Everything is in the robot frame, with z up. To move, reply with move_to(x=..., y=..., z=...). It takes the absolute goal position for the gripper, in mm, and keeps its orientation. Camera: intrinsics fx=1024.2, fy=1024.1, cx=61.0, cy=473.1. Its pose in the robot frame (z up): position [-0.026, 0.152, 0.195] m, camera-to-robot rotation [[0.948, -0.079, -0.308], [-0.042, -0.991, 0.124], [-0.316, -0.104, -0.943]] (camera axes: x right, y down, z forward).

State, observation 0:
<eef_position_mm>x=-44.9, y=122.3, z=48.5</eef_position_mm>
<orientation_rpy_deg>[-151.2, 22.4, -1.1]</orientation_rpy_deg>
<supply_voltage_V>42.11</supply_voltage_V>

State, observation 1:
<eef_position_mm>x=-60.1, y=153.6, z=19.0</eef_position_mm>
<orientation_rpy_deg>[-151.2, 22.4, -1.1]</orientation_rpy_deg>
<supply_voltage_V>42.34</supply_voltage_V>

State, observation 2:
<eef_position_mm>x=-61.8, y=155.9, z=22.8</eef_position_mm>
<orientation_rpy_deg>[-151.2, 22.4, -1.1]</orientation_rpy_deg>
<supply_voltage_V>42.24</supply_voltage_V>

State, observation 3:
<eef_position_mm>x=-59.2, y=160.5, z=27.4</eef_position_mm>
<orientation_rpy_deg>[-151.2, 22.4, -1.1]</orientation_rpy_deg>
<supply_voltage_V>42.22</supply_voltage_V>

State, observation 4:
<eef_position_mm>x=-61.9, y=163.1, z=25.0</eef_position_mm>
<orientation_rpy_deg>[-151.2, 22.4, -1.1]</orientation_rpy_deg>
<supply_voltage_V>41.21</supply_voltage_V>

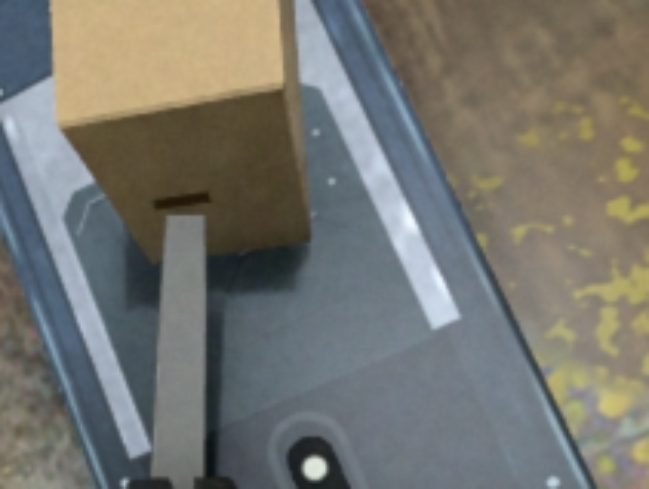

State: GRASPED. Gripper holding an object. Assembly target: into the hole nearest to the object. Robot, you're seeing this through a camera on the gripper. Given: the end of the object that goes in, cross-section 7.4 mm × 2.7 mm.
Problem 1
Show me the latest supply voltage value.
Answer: 41.21 V

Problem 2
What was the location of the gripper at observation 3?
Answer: x=-59.2, y=160.5, z=27.4
